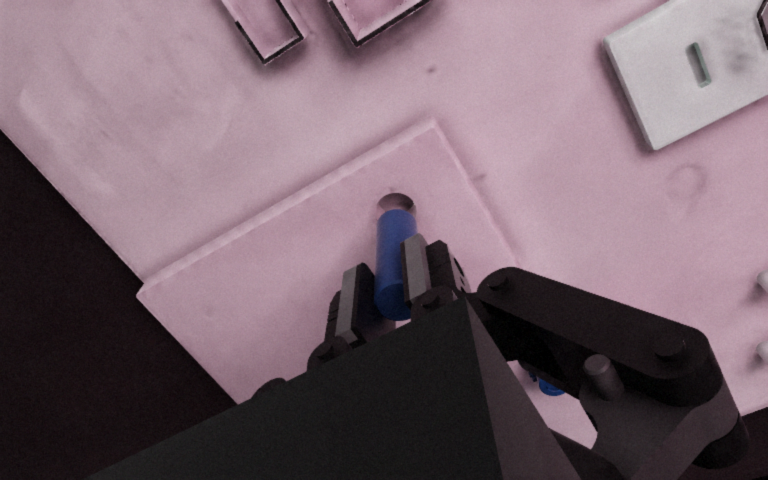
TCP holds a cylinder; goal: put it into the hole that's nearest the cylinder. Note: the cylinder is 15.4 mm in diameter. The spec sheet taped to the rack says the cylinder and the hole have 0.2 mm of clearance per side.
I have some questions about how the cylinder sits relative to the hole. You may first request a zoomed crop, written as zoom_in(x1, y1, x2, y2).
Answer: zoom_in(330, 160, 510, 340)
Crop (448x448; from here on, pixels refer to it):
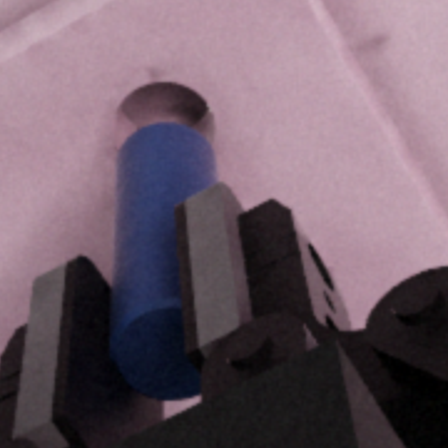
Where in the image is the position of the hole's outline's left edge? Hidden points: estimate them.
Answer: (113, 128)
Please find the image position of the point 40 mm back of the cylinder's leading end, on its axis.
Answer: (170, 314)
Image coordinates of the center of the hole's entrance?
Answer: (164, 129)
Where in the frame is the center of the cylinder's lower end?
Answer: (166, 165)
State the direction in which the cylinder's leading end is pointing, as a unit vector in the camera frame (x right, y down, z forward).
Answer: [0.00, -0.49, 0.87]
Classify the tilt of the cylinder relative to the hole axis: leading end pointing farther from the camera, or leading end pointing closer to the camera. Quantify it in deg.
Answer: closer, 0.8°
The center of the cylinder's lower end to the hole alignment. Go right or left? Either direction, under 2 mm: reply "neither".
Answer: neither
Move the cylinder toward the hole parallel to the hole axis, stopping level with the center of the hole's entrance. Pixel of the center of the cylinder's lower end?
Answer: (166, 118)
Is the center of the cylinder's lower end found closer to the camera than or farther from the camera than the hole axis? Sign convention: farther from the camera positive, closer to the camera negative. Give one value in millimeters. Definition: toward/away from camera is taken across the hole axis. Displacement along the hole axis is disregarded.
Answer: -2
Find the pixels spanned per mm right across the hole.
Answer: 6.3
